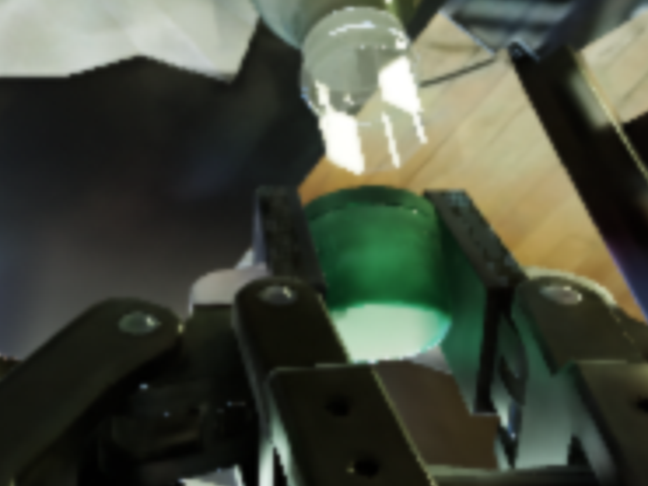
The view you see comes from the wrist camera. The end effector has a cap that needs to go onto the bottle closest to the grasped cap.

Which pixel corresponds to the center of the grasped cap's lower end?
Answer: (362, 223)
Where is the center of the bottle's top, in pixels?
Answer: (373, 135)
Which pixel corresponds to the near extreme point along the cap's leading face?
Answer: (353, 185)
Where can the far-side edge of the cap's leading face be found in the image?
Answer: (371, 256)
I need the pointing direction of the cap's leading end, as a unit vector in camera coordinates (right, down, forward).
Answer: [0.00, -0.80, 0.60]
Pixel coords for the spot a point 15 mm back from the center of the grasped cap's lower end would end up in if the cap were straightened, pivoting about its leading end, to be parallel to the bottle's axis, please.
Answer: (374, 288)
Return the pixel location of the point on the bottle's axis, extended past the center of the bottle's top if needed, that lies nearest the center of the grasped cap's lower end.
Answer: (393, 227)
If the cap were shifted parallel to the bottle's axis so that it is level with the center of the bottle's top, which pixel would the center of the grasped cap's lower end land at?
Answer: (346, 131)
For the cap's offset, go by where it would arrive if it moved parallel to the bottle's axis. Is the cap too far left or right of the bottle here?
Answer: left
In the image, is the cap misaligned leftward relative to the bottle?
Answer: Yes
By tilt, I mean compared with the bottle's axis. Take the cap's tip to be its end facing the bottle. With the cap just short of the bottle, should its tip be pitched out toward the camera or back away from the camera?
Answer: Back away from the camera
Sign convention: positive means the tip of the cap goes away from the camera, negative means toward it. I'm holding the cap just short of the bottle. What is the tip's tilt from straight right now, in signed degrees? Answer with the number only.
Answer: -14.6
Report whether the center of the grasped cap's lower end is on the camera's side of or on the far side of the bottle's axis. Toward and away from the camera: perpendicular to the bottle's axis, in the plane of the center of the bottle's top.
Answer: camera's side
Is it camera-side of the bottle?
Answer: Yes.
